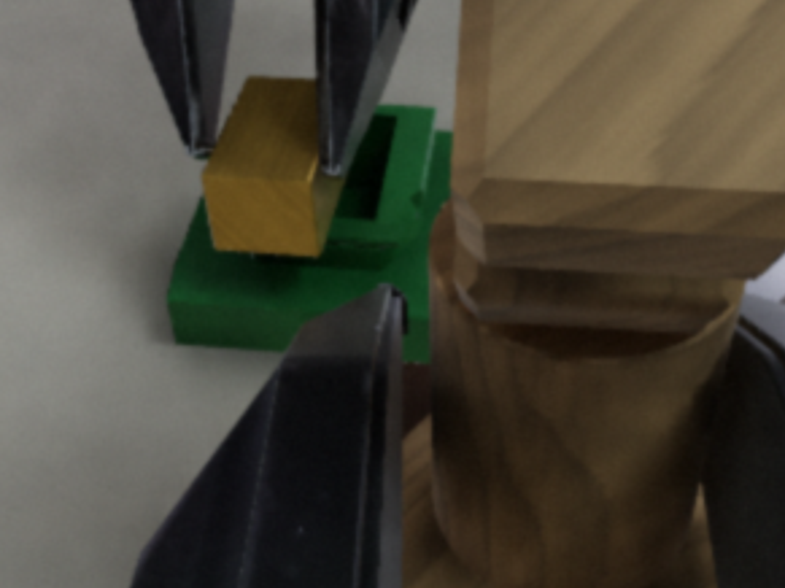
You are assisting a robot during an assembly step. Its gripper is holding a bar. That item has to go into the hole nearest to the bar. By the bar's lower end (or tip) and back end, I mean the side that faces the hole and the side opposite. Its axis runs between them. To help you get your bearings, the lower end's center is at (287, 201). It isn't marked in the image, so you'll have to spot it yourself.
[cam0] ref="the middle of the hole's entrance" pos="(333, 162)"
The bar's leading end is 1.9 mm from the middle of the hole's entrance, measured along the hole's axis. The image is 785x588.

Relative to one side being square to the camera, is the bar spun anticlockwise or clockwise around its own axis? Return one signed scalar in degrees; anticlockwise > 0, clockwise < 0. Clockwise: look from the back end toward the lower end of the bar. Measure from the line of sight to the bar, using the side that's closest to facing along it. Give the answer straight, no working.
-18
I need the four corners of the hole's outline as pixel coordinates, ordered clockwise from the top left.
(295, 109), (398, 115), (376, 221), (261, 213)
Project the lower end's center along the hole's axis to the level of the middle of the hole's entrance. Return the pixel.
(288, 210)
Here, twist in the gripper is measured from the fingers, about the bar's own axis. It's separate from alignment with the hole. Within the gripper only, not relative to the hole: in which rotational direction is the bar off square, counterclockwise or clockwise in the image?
Clockwise
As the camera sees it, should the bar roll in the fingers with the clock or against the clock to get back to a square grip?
against the clock
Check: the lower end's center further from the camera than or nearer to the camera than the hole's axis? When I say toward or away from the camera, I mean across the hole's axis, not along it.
nearer
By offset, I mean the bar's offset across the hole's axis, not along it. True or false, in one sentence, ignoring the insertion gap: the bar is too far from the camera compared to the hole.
False, it is not too far from the camera.
